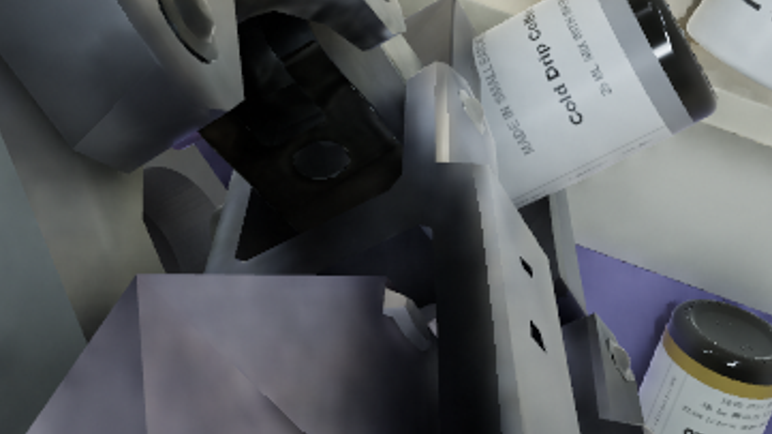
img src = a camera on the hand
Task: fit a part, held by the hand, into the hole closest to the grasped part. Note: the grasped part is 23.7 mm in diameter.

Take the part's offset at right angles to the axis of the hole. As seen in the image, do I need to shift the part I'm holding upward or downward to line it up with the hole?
upward
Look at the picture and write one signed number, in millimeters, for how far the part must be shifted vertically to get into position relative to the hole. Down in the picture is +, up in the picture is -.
-6 mm
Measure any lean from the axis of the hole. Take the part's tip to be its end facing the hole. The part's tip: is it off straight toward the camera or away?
Toward, by 8°.
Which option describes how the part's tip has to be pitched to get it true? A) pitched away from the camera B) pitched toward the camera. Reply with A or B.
A
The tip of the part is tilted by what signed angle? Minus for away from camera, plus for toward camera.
+8°
